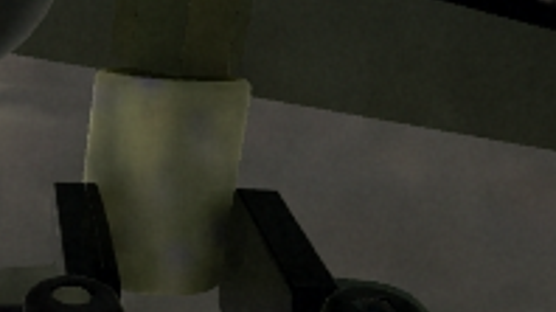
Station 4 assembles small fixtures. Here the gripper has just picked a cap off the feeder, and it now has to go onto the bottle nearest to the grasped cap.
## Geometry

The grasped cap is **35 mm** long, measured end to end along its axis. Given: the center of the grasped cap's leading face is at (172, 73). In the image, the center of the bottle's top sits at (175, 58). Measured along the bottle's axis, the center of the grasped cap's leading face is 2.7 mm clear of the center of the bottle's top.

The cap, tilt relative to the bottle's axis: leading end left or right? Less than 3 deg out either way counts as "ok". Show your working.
Leading end at (172, 73)
30 mm back along its center line: (153, 251)
If it were straight, that would be at (147, 239)
The difference has a component of 7.7 px right
At about 5.91 px/mm, that's 7.7 / 5.91 = 1.3 mm
Its rear end leans asin(1.3 / 30) = 2° that way, so its leading end points left
Final answer: ok
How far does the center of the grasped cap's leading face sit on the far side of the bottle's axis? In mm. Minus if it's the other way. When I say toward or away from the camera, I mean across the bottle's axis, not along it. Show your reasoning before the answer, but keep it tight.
Leading end at (172, 73), bottle at (175, 58)
Gap along the axis ≈ 2.7 mm
Pushed straight on, it lands at (175, 58)
Its miss has a component of 0.5 px away from the camera
Scale that way ≈ 1.64 px/mm
Offset = 0.5 / 1.64 = 0.3 mm
Final answer: +0.3
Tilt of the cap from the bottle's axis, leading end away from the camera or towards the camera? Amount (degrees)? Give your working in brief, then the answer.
Leading end at (172, 73)
30 mm back along its center line: (153, 251)
If it were straight, that would be at (147, 239)
The difference has a component of 14.5 px towards the camera
At about 2.47 px/mm, that's 14.5 / 2.47 = 5.9 mm
Its rear end leans asin(5.9 / 30) = 11° that way, so its leading end points away from the camera
Final answer: 11 deg away
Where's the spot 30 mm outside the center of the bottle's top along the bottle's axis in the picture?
(149, 226)
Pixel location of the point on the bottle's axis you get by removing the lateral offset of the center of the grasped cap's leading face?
(172, 74)
